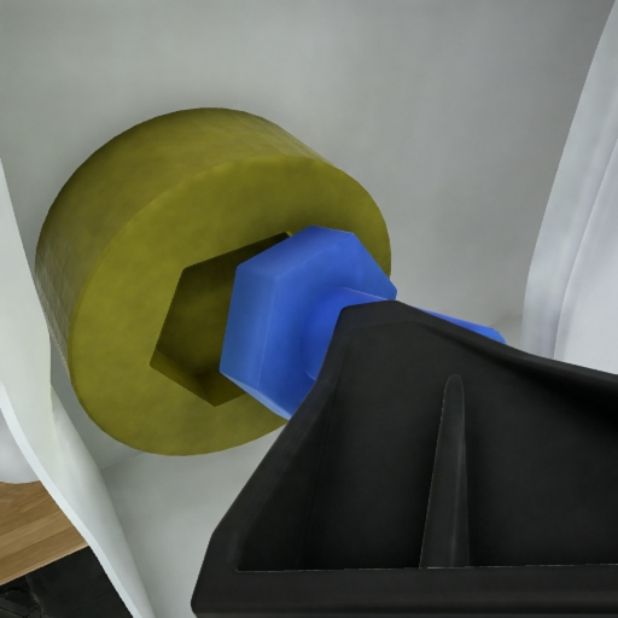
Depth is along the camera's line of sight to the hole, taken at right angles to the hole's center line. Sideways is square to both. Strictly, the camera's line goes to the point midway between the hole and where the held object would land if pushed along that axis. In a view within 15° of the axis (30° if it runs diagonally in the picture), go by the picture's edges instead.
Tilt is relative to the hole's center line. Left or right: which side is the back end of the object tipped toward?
Right
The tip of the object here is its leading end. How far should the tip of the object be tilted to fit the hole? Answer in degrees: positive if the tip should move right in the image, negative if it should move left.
+20°
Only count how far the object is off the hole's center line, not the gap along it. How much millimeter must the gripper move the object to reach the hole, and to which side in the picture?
8.9 mm to the left
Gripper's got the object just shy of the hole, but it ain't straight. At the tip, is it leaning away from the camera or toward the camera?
Away
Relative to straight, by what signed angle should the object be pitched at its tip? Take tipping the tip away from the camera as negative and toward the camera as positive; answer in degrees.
+6°
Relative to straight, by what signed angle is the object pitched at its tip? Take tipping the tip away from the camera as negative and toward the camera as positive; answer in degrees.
-6°
